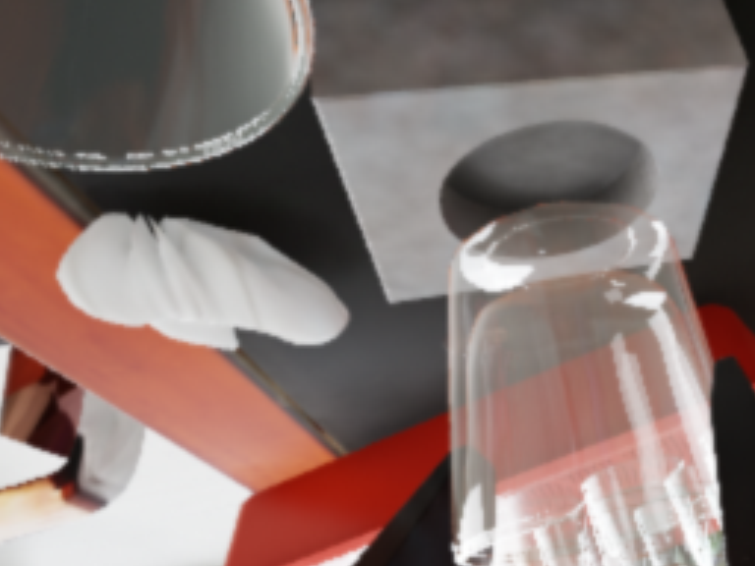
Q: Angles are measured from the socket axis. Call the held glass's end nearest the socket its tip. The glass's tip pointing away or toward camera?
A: toward
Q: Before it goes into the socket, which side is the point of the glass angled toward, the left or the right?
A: It's angled toward the right.
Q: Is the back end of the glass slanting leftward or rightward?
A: It slants leftward.
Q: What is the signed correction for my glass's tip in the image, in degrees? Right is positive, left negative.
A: -2°
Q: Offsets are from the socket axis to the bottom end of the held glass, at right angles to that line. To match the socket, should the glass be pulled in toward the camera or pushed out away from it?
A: Pushed out
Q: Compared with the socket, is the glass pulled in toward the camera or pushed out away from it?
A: Pulled in
